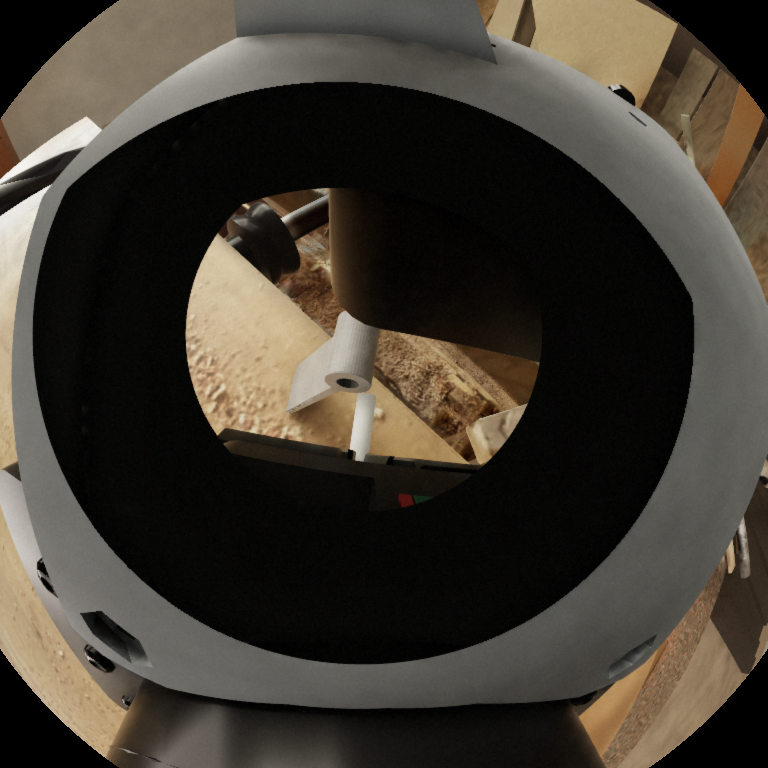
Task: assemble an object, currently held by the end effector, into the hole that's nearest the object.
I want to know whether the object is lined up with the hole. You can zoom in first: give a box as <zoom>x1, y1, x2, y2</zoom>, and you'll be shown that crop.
<zoom>300, 340, 430, 470</zoom>
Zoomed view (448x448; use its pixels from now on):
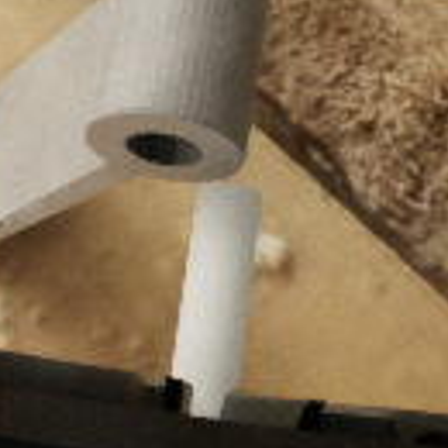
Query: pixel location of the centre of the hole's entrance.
(163, 149)
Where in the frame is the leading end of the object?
(230, 192)
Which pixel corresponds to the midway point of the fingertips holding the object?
(191, 438)
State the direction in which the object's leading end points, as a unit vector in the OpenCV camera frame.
[0.12, -0.94, 0.33]
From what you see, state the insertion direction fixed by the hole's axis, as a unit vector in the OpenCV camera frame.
[0.12, -0.90, 0.41]
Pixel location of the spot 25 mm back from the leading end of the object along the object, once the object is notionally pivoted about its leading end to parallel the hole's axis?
(199, 396)
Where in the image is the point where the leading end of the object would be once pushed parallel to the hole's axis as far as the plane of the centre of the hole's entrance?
(233, 174)
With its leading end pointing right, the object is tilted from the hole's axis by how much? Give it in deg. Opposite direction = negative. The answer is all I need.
-1
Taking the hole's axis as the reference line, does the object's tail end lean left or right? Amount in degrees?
right, 1 deg
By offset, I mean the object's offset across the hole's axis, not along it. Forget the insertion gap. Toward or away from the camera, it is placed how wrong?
Too far away from the camera
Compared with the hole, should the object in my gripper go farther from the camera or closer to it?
It should go closer to the camera.
